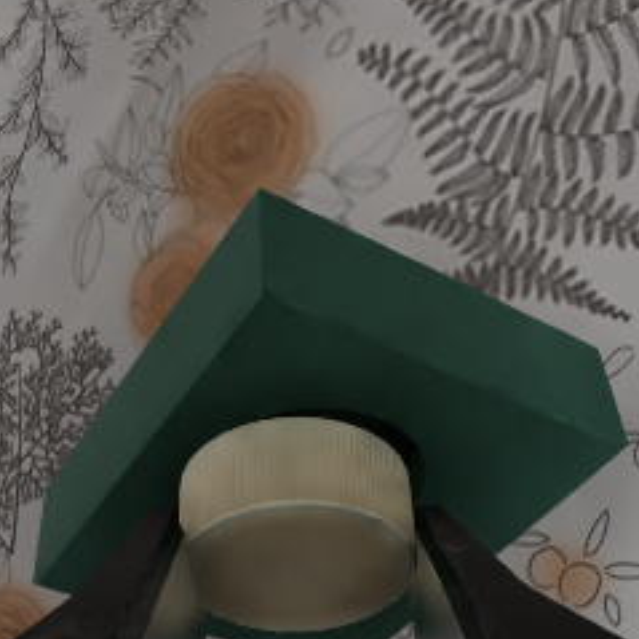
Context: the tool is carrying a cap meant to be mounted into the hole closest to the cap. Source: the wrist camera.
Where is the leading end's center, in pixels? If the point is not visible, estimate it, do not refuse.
[294, 491]
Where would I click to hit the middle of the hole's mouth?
[314, 483]
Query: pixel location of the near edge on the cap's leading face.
[289, 416]
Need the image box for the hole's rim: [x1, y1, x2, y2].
[202, 408, 425, 546]
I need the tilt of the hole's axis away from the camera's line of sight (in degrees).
52
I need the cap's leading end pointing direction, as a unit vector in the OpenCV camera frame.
[-0.01, -0.68, 0.73]
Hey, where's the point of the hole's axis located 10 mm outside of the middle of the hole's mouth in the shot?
[317, 541]
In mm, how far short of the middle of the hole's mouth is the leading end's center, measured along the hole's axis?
5 mm
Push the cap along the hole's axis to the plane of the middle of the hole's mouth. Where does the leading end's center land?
[293, 464]
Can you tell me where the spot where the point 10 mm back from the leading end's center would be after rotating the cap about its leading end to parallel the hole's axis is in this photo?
[297, 552]
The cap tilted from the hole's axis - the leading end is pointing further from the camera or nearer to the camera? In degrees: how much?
0°
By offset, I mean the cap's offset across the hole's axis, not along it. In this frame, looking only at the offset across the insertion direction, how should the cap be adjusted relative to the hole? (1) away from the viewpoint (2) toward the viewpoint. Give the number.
1
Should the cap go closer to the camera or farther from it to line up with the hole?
Farther
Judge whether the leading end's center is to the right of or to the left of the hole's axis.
Left
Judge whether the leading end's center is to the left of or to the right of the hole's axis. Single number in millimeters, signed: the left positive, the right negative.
3
